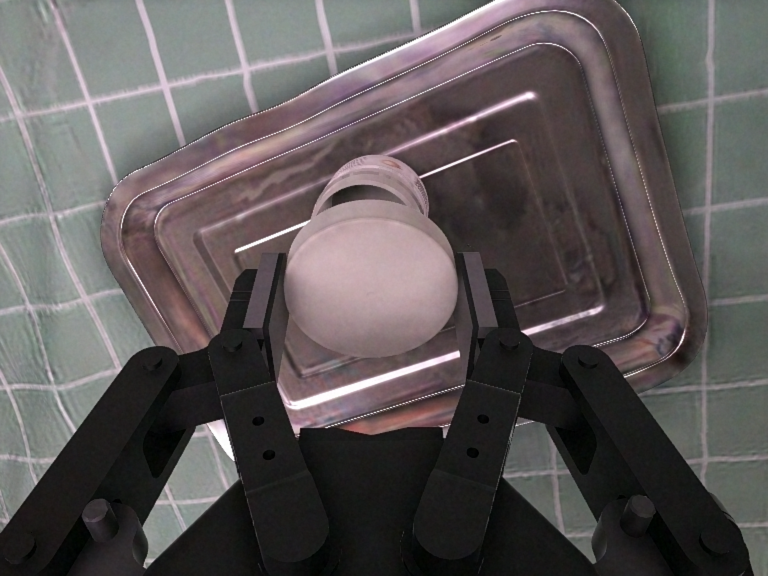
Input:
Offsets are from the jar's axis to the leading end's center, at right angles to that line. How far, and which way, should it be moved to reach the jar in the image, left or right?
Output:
6.4 mm left
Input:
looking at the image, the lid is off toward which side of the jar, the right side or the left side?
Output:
the right side
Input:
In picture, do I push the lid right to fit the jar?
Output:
No
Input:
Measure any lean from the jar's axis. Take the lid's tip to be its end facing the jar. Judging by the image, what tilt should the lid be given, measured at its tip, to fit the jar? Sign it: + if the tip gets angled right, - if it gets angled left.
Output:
10°
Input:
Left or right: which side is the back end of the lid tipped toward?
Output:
Right
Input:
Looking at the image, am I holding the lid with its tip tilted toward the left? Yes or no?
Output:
Yes
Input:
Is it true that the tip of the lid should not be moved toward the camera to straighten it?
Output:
Yes
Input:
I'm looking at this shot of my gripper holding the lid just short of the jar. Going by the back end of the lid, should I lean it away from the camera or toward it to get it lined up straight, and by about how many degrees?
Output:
Toward the camera, 11°
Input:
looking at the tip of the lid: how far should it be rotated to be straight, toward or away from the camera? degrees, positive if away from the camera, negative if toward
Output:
+11°
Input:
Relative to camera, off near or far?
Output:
Near
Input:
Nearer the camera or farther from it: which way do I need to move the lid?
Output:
Farther from it.
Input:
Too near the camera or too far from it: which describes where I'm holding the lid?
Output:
Too near the camera.
